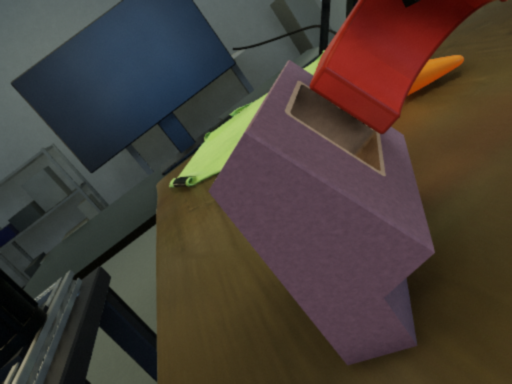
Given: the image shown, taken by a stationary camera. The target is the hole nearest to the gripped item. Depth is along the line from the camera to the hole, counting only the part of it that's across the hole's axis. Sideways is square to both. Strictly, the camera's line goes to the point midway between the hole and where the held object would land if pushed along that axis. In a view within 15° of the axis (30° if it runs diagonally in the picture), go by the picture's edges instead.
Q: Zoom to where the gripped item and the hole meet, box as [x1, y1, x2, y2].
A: [220, 0, 500, 280]
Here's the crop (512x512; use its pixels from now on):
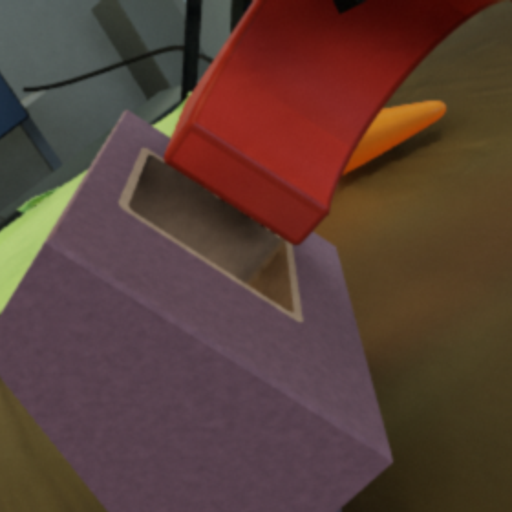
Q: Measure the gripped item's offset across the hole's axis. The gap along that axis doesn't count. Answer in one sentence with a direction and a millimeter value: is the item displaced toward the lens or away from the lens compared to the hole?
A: It is displaced 10.2 mm away from the lens.
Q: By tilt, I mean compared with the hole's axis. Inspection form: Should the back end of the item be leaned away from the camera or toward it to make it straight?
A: The back end should be leaned 9° away from the camera.
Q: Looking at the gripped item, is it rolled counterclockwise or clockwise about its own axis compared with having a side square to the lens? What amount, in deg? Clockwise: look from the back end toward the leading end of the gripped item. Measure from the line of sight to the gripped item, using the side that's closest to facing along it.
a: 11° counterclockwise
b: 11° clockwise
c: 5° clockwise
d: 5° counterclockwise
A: a
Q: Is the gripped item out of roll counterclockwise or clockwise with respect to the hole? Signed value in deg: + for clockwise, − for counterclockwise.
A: -1
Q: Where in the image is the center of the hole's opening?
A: (215, 226)
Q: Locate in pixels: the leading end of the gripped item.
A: (236, 173)
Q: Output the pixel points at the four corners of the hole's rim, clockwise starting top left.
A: (149, 152), (285, 241), (294, 315), (127, 207)
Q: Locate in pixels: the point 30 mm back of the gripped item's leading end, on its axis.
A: (341, 37)
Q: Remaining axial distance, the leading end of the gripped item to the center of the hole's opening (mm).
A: 7.9 mm
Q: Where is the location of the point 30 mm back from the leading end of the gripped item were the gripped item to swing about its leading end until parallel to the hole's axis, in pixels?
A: (341, 31)
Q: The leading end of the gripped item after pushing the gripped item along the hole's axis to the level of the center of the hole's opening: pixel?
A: (212, 205)
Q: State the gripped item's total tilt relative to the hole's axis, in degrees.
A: 9°
